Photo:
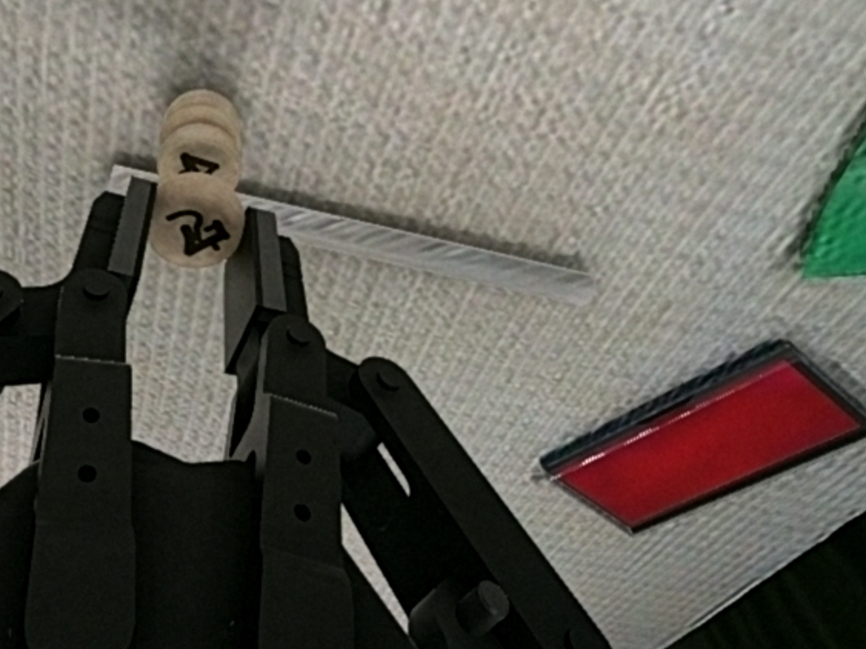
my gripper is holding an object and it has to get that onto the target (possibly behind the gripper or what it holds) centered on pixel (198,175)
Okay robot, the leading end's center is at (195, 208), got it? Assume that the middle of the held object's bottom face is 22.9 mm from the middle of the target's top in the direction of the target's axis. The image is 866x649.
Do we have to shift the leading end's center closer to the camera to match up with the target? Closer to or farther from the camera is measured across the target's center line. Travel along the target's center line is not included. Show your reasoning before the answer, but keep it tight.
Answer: Leading end at (195, 208), target at (198, 175)
Gap along the axis ≈ 22.9 mm
Pushed straight on, it lands at (199, 159)
Its miss has a component of 16.1 px closer to the camera
Scale that way ≈ 2.86 px/mm
Offset = 16.1 / 2.86 = 5.6 mm
Final answer: No
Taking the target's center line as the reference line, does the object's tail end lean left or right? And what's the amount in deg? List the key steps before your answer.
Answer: Leading end at (195, 208)
10 mm back along its center line: (193, 232)
If it were straight, that would be at (193, 232)
The difference has a component of 0.2 px left
At about 4.06 px/mm, that's 0.2 / 4.06 = 0.0 mm
Its tail end leans asin(0.0 / 10) = 0° that way
Final answer: 0°
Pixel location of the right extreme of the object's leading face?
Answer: (241, 211)
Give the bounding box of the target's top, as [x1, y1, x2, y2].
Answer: [159, 141, 238, 207]
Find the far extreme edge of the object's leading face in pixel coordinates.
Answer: (192, 243)
